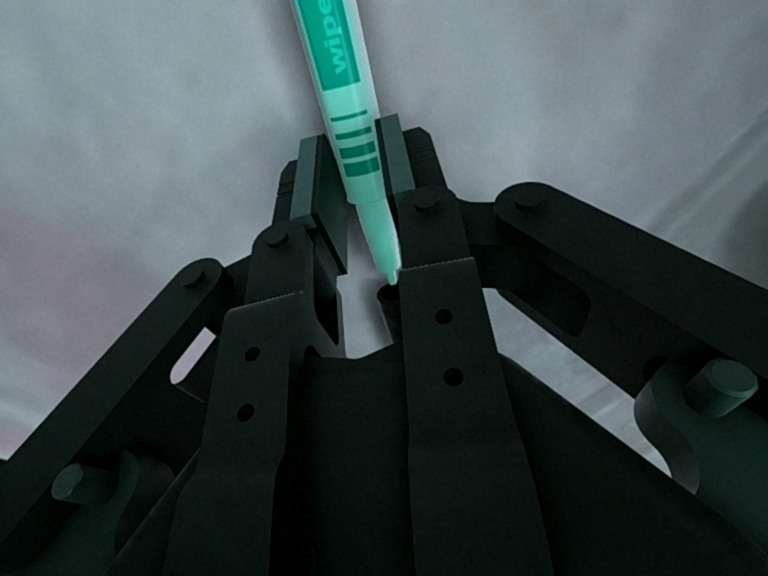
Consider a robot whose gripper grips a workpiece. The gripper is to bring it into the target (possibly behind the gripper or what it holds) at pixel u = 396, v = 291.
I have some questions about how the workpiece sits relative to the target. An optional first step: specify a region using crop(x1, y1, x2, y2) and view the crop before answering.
crop(330, 190, 460, 320)
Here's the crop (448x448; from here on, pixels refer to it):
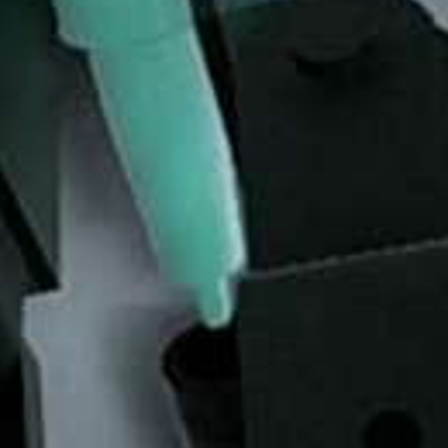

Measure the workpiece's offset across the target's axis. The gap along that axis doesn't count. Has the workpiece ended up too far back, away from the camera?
No

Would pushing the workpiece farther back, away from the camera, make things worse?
No

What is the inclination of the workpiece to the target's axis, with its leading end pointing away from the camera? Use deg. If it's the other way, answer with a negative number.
1

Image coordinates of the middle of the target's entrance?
[227, 349]

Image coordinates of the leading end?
[218, 323]

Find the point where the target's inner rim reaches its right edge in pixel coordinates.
[278, 336]

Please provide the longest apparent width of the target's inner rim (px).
105 px

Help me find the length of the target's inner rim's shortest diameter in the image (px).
58 px

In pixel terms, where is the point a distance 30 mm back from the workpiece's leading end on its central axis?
[157, 78]

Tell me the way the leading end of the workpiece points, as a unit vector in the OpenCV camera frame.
[0.21, 0.81, 0.55]

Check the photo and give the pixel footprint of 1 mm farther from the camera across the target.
4.8

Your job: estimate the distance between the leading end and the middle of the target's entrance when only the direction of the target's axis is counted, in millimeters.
5 mm

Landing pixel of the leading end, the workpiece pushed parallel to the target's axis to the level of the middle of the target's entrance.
[227, 360]

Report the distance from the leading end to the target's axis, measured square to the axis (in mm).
2 mm

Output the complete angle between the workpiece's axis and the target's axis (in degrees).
1°
